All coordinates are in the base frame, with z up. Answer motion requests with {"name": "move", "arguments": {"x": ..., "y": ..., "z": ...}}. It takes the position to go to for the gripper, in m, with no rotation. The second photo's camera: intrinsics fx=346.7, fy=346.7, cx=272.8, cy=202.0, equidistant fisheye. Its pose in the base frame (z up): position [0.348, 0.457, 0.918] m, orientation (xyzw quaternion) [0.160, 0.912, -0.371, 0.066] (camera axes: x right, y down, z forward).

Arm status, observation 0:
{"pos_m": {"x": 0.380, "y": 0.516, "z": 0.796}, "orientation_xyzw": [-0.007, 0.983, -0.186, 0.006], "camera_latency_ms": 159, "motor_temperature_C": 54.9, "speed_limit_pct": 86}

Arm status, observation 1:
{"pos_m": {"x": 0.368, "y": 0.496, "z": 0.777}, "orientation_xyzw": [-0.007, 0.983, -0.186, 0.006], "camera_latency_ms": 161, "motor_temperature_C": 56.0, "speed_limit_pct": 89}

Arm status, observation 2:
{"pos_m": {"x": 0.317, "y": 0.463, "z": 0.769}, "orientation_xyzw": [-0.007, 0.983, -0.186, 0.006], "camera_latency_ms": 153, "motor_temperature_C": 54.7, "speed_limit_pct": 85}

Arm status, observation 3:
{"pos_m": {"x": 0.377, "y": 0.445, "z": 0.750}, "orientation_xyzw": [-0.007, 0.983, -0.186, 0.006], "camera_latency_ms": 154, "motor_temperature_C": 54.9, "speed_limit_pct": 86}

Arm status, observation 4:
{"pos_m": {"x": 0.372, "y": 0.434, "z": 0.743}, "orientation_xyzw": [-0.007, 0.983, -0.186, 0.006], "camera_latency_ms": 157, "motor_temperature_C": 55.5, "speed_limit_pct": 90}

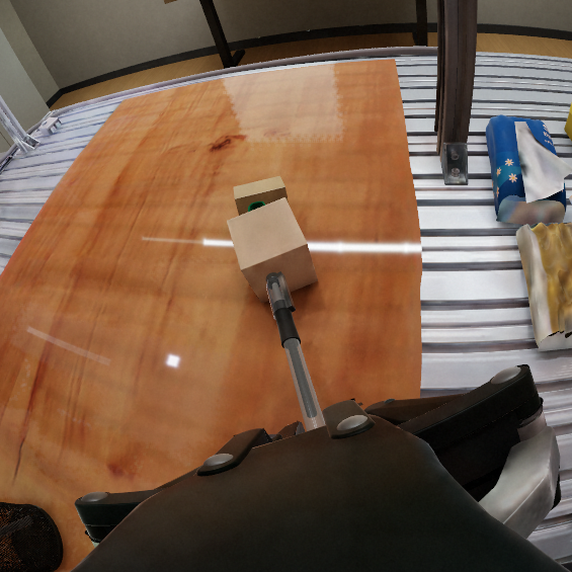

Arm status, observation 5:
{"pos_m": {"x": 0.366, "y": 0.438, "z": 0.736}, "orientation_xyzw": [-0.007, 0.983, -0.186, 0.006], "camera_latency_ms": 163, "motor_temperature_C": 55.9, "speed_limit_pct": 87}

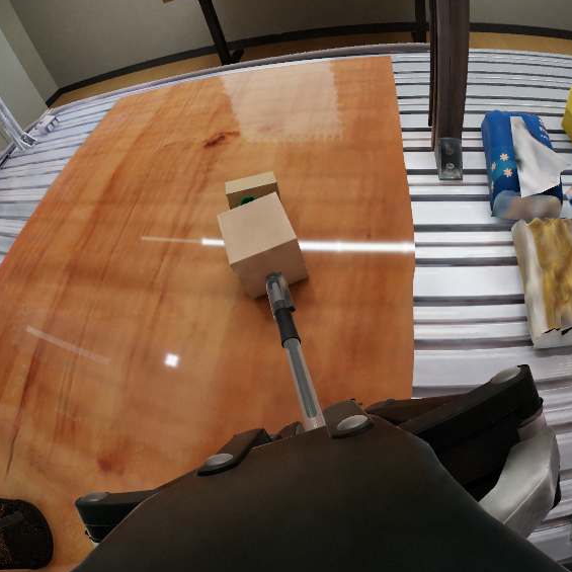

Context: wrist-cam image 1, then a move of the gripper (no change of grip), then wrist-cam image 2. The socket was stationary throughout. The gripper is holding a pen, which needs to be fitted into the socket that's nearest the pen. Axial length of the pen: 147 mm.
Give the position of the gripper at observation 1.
{"x": 0.368, "y": 0.496, "z": 0.777}
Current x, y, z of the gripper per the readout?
{"x": 0.366, "y": 0.438, "z": 0.736}
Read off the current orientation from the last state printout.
[-0.007, 0.983, -0.186, 0.006]
